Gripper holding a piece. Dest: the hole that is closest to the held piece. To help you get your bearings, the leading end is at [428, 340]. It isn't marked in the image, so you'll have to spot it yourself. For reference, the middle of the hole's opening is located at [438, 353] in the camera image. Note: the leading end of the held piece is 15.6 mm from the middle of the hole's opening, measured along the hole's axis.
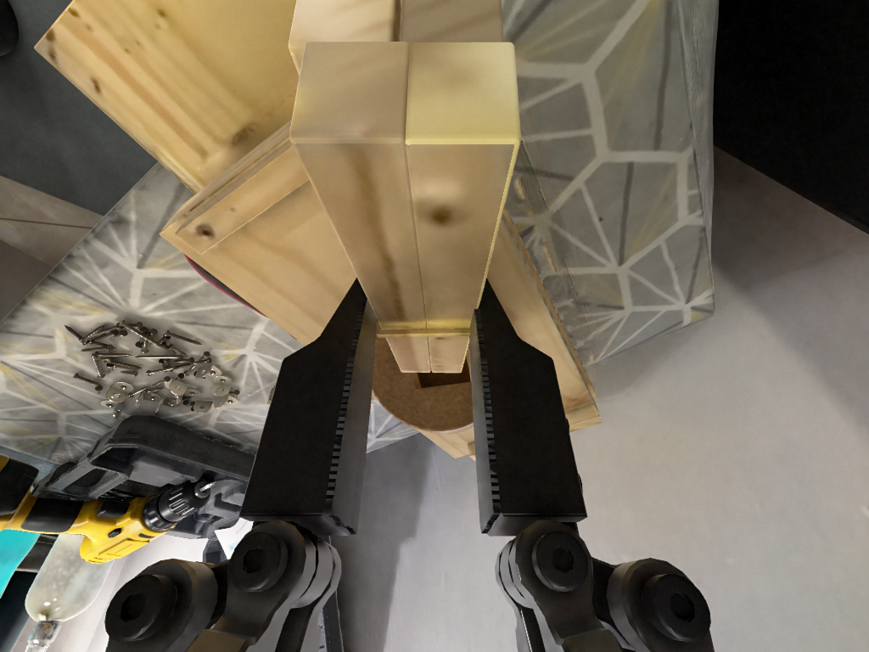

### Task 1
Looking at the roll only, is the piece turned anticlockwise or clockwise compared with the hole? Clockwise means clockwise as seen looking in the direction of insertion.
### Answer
clockwise
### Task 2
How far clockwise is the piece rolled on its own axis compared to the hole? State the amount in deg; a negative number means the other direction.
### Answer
7
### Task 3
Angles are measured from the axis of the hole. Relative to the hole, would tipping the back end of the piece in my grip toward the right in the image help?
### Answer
No
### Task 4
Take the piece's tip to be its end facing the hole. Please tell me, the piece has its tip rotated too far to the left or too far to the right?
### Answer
Too far to the left.
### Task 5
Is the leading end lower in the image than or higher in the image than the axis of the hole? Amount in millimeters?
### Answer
higher, 2 mm
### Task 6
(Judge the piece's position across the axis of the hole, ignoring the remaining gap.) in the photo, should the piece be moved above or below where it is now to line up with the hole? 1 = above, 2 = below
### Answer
2
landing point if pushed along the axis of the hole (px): [432, 350]
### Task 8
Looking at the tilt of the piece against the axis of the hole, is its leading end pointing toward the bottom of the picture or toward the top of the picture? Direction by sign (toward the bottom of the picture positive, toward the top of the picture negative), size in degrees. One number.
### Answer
1
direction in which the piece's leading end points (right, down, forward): [0.01, 0.32, 0.95]
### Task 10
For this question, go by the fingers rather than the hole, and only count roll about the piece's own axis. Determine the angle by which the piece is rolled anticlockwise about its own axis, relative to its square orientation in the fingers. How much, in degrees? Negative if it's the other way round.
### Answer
-1
